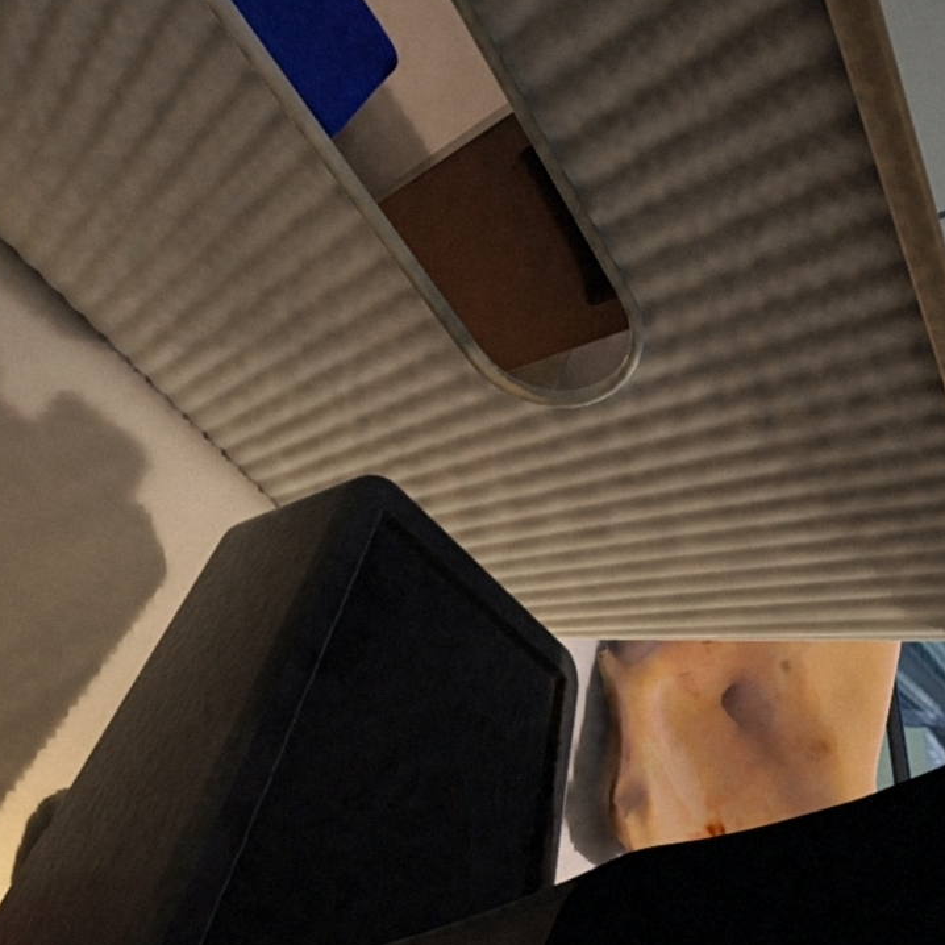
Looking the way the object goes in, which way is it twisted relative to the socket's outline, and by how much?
Counterclockwise, 2°
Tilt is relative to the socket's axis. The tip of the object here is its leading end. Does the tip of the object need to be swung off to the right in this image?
Yes.
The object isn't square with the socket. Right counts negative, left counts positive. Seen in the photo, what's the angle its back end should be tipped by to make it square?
7°
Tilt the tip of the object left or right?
Right
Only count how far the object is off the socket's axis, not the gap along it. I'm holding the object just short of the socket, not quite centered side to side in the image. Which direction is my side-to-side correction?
Leftward.
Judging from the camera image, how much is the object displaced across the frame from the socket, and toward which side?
0.8 mm toward the right
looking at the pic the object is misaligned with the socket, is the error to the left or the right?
to the right
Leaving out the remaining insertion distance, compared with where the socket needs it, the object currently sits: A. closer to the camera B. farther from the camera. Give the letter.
A
